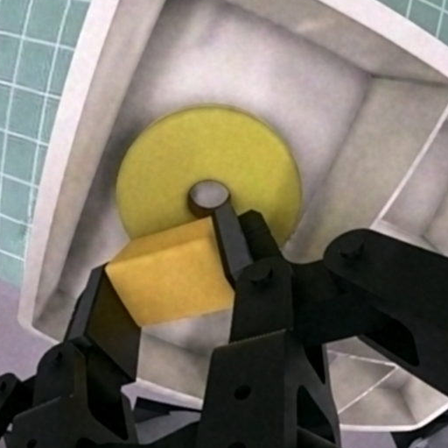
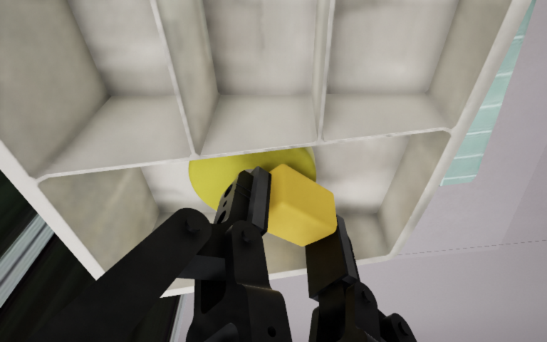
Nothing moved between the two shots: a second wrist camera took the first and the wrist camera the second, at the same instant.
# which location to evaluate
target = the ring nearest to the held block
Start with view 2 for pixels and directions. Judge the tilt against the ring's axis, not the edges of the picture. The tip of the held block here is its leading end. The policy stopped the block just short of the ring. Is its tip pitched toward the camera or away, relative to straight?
Its tip is pitched toward the camera.
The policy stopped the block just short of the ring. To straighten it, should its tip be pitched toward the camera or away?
Its tip should be pitched away from the camera.
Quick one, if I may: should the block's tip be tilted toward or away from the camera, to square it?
Away
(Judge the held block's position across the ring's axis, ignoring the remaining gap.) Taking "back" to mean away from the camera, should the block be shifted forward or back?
back
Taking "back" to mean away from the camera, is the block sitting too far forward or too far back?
too far forward
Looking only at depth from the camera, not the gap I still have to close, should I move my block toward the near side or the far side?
Toward the far side.
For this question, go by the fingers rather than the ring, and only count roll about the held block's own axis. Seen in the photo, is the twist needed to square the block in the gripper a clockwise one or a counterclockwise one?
It's a counterclockwise twist.
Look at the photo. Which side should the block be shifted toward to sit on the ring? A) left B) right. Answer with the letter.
A
